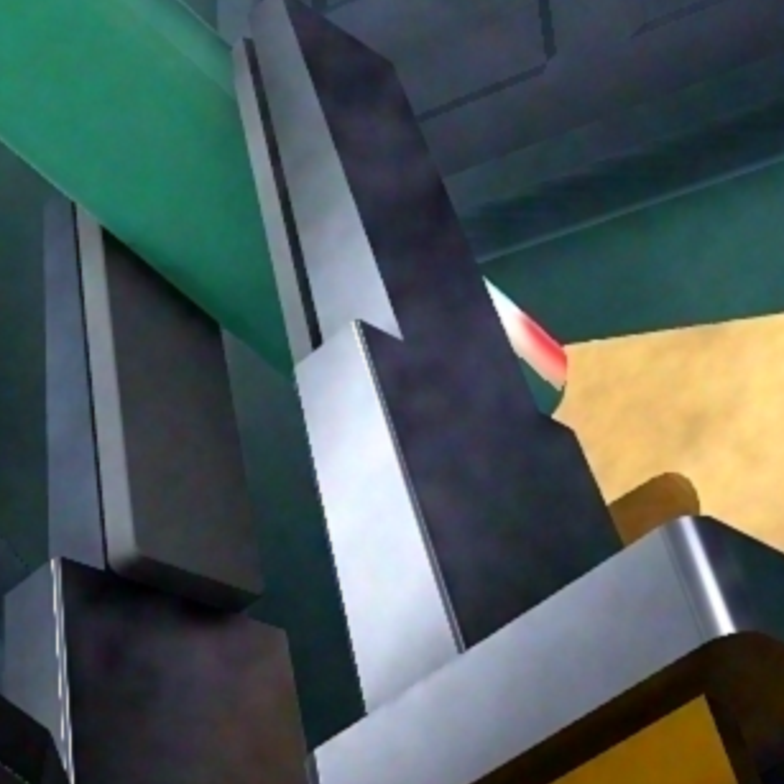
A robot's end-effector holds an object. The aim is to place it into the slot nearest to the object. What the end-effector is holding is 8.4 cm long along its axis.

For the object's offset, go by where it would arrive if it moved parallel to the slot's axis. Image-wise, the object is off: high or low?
High
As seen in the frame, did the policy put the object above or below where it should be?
Above
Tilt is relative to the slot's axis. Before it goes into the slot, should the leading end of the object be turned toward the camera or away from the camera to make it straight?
away
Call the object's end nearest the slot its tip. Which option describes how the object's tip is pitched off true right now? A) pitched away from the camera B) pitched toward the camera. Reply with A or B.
B
